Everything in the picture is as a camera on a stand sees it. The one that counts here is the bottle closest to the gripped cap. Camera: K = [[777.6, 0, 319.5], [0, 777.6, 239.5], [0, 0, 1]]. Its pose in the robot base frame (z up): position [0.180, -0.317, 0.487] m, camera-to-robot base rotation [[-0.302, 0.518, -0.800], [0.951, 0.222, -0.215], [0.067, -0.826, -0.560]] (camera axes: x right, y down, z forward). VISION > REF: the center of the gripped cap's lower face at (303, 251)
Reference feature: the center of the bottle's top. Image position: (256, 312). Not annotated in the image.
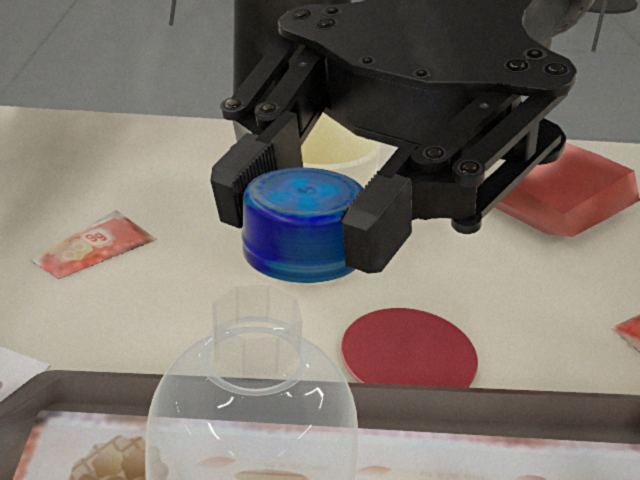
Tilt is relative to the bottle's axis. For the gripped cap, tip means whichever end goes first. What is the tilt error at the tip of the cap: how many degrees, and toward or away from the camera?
5° toward the camera
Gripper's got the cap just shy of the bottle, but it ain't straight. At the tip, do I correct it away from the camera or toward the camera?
Away
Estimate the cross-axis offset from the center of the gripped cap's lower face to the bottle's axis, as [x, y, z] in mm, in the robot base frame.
[-1.3, -12.9, 0.0]
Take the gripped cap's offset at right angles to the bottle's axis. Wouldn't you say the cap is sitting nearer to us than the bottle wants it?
Yes
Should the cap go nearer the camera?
No
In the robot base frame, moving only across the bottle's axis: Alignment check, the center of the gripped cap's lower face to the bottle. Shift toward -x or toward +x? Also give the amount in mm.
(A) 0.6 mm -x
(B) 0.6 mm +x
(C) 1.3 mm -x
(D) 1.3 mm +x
C
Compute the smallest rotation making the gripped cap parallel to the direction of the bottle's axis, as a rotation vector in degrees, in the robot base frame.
[-3, 4, 0]
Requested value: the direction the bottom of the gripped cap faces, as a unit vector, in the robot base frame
[0.07, 0.05, -1.00]
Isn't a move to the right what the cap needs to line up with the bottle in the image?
No
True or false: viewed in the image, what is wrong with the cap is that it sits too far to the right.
True
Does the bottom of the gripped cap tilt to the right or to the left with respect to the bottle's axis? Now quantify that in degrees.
Right, 1°
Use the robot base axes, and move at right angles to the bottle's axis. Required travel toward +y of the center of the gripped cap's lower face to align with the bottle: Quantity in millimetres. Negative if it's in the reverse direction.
-12.9
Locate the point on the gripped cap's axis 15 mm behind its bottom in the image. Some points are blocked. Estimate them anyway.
(305, 198)
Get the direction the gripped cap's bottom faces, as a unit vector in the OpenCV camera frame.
[-0.04, 0.87, 0.49]
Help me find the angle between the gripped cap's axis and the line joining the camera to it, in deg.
60°
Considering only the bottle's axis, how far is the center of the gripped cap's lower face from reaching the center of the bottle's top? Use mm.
25.3 mm
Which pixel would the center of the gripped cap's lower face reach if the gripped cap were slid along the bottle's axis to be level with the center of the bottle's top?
(298, 326)
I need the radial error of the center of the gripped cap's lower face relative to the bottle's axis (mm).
13.0 mm
